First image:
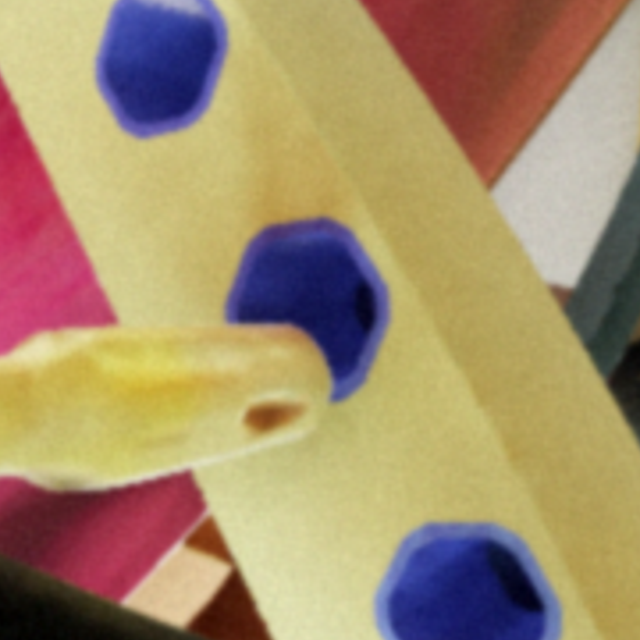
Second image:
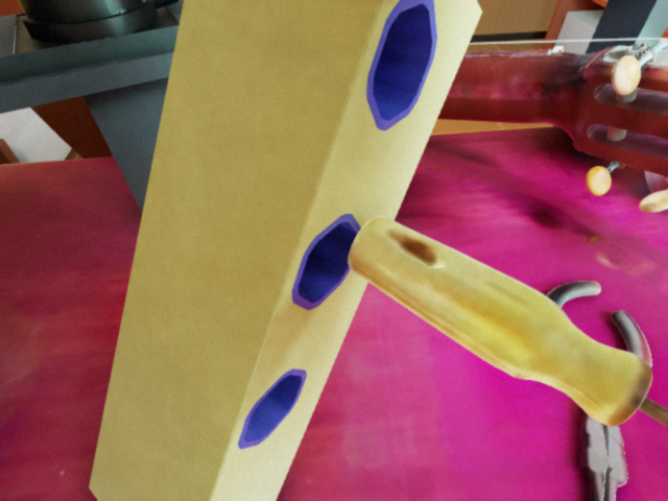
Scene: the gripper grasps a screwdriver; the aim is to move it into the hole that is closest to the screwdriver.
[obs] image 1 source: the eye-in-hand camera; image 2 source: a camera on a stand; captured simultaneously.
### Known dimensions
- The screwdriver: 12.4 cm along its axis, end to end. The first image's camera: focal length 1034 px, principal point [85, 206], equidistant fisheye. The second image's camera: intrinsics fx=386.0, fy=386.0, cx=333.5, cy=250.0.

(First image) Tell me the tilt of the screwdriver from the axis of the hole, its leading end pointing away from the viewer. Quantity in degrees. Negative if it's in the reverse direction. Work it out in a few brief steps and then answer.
If it were straight, the screwdriver would be seen about 33° from end-on
It's seen about 35° from end-on
Its back end leans 35 - 33 = 2° away from the viewer, so its leading end points toward the viewer
=> -2
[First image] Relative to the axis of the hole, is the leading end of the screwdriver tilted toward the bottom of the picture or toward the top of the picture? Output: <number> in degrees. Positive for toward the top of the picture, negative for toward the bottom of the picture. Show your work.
Leading end at [287, 381]
50 mm back along its center line: [34, 413]
If it were straight, that would be at [45, 422]
The difference has a component of 10.2 px toward the top of the picture
At about 8.72 px/mm, that's 10.2 / 8.72 = 1.2 mm
Its back end leans asin(1.2 / 50) = 1° that way, so its leading end points toward the bottom of the picture
=> -1
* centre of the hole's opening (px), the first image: [303, 312]
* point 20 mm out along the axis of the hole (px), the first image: [227, 319]
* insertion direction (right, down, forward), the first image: [0.69, 0.03, 0.72]
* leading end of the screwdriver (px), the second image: [364, 242]
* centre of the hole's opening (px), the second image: [329, 263]
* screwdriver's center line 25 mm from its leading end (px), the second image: [446, 289]
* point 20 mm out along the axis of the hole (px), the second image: [390, 300]
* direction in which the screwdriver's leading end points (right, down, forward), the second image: [-0.78, -0.48, 0.40]
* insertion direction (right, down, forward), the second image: [-0.78, -0.45, 0.44]
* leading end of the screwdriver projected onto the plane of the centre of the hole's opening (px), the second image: [350, 234]
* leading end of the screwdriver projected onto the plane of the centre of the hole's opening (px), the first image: [305, 377]
